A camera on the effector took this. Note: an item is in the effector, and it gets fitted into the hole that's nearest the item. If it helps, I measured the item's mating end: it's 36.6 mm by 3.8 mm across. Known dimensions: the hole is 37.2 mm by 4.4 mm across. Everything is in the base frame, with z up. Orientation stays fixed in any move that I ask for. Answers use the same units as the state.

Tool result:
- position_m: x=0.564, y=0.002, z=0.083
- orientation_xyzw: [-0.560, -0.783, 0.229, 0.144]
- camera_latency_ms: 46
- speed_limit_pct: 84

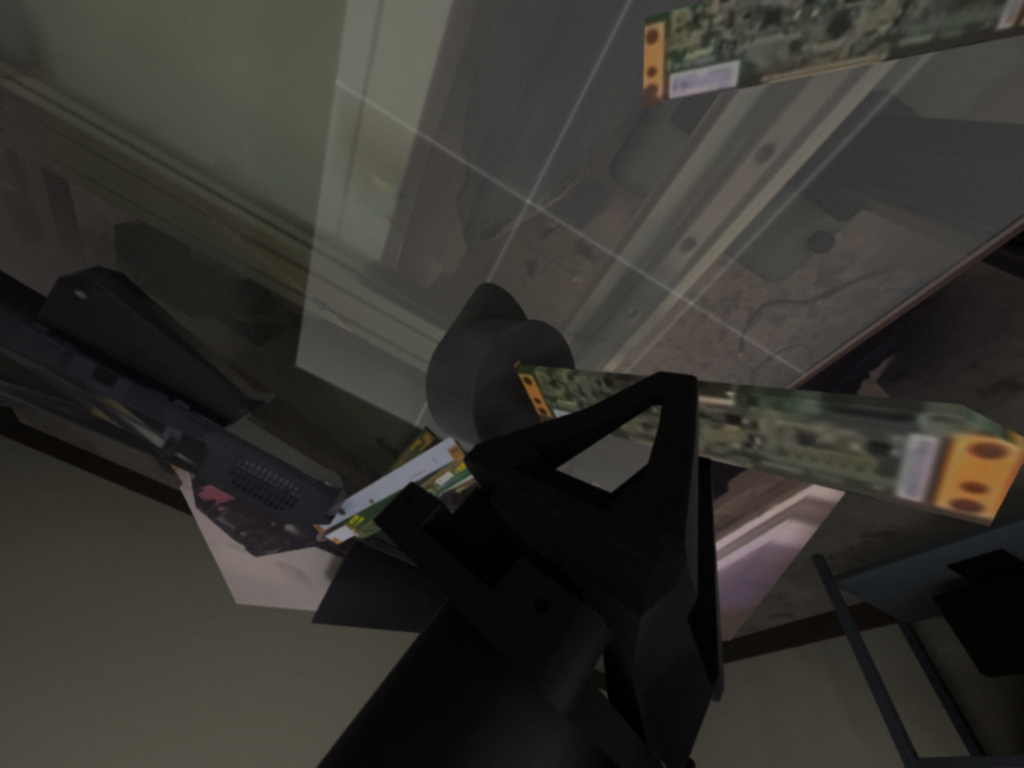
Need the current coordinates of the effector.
x=0.564, y=0.002, z=0.083
